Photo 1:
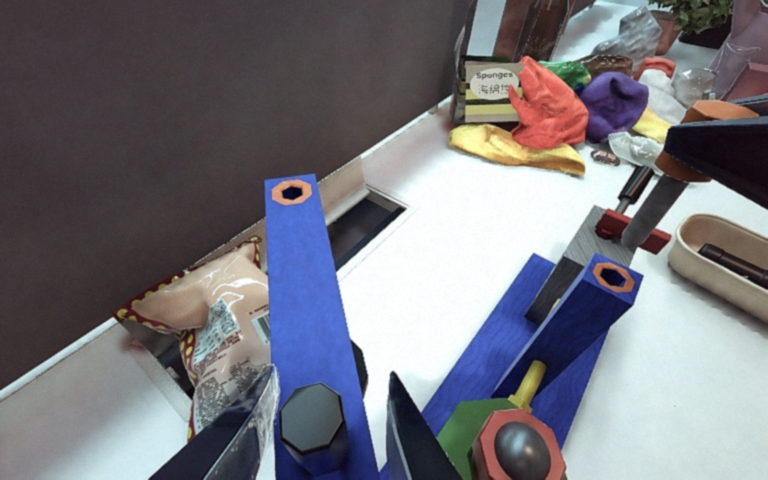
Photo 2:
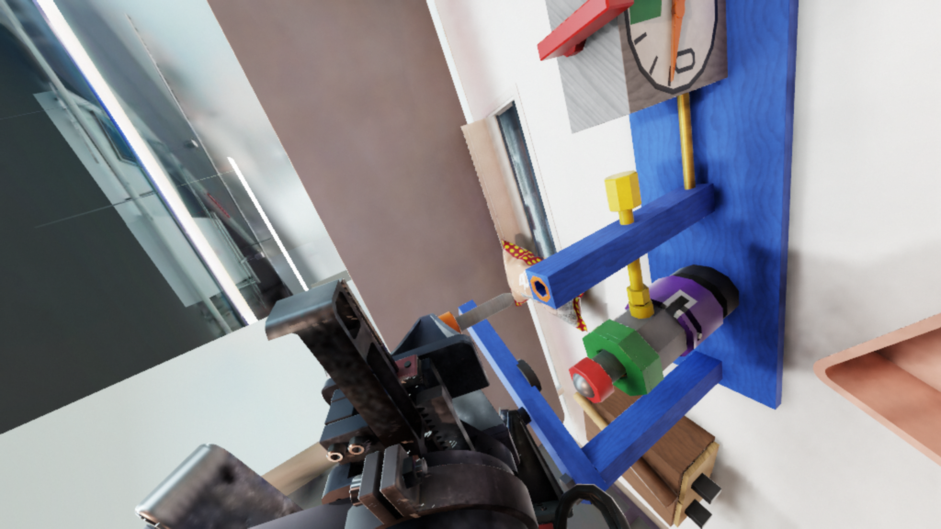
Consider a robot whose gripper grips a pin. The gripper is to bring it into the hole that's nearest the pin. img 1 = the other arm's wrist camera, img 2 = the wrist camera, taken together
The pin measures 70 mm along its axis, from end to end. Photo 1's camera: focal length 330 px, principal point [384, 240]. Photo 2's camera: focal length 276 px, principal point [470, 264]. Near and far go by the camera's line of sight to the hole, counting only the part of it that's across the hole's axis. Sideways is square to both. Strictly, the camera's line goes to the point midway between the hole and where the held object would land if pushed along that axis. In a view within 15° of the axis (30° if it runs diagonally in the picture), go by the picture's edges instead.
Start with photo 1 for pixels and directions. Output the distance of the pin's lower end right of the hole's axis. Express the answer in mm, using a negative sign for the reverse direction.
-4.7
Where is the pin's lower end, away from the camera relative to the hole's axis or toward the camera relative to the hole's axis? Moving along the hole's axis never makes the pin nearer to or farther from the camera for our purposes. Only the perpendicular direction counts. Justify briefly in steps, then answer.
Photo 1: leading end at [627, 244], hole at [613, 276]
Photo 2: leading end at [511, 297], hole at [539, 288]
Let g be the gap along the axis, d the offset away from photo 1's camera, and s the offset to the right in photo 1
s ≈ -4.7 mm
In photo 1 it looks 17.6 mm out along the axis: 0.77 g + 0.64 d + 0.01 s = 17.6
In photo 2 it looks 19.6 mm out along the axis: 0.88 g - 0.3 d - 0.36 s = 19.6
Solving: g = 21.1 mm, d = 2.2 mm
Answer: Away
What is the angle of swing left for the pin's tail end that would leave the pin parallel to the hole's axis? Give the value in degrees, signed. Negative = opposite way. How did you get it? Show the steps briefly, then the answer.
Leading end at [627, 244]
50 mm back along its center line: [691, 158]
If it were straight, that would be at [697, 160]
The difference has a component of 7.4 px left
At about 2.96 px/mm, that's 7.4 / 2.96 = 2.5 mm
Its tail end leans asin(2.5 / 50) = 3° that way, so its leading end points right
Answer: -3
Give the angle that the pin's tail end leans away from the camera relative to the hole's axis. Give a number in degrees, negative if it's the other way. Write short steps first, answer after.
If it were straight, the pin would be seen about 55° from end-on
It's seen about 55° from end-on
Its tail end leans 55 - 55 = 0°
Answer: 0
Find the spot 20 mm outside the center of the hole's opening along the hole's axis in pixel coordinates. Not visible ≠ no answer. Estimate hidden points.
[634, 253]
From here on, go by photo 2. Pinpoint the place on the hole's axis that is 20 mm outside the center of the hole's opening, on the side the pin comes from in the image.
[517, 301]
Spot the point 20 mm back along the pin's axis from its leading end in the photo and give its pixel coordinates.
[487, 309]
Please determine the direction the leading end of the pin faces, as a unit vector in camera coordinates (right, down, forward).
[0.88, -0.40, 0.27]
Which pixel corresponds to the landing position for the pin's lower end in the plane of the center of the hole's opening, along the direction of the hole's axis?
[535, 283]
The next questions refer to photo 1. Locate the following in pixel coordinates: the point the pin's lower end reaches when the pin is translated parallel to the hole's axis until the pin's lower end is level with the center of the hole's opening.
[606, 269]
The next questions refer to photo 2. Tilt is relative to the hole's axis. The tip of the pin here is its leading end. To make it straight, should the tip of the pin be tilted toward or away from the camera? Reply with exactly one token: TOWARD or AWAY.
AWAY
